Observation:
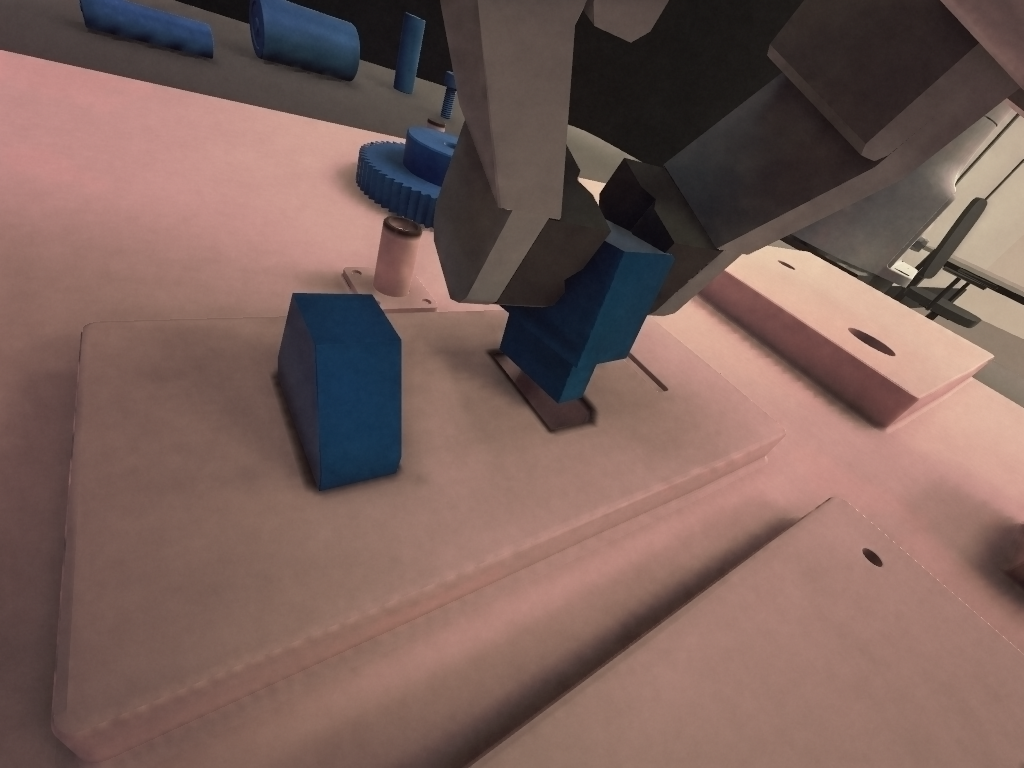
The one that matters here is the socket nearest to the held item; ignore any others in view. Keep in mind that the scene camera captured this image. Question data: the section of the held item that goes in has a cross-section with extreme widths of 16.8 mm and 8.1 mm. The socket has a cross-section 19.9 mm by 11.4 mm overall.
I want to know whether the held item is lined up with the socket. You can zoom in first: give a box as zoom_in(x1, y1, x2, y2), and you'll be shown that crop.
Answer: zoom_in(370, 190, 660, 480)
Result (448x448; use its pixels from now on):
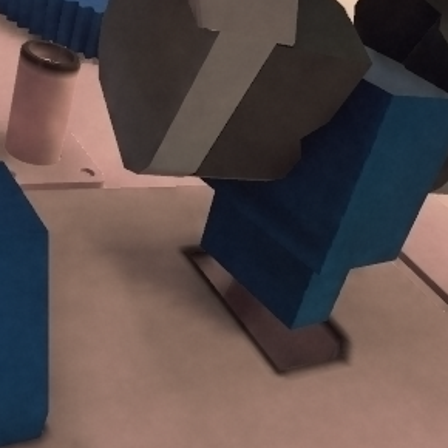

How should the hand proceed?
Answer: Swing the held item's tail end 4 degrees right and 4 degrees closer to the camera, pivoting on its bottom. Twist it 3 degrees clockwise, as seen from its tail end. Shift the held item 1.3 mm right and 1.8 mm farther from the camera. Then guide it straight in.

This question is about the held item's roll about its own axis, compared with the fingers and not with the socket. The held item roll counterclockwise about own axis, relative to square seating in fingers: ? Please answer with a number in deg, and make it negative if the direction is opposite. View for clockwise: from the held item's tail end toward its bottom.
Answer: 11

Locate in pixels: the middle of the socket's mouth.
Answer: [269, 300]

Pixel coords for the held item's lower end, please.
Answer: [267, 280]

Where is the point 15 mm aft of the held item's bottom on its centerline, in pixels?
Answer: [312, 159]

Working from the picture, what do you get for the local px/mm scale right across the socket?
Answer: 8.4

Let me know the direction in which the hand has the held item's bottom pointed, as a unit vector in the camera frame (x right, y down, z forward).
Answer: [-0.27, 0.80, 0.53]

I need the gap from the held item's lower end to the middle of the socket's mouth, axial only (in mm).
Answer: 3.6 mm

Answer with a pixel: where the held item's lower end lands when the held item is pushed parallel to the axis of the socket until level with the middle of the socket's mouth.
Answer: [256, 304]
